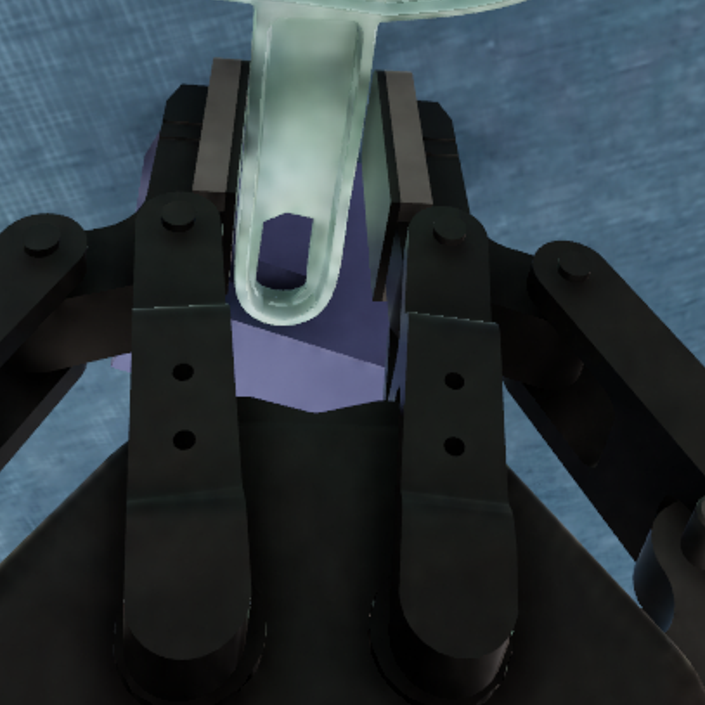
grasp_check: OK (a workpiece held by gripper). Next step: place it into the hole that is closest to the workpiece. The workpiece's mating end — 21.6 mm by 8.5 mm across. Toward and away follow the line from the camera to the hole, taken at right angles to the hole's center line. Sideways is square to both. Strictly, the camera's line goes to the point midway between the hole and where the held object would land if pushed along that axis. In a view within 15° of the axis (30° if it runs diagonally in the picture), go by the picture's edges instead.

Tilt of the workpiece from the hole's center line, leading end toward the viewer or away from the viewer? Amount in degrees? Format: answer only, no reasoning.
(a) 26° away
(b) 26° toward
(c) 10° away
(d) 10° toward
c
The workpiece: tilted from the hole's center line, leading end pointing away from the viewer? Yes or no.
yes
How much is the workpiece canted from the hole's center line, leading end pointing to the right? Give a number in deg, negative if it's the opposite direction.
21
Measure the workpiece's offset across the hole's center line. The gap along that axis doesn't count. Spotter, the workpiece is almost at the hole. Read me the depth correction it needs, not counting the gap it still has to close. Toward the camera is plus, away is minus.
-8.6 mm
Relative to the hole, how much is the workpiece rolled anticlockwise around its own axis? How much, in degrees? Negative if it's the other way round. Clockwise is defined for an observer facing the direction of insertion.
-2
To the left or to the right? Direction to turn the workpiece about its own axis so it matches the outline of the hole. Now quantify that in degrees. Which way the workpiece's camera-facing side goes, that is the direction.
2° right
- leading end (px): (280, 312)
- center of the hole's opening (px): (270, 279)
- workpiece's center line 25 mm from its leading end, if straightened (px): (337, 235)
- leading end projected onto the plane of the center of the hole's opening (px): (276, 318)
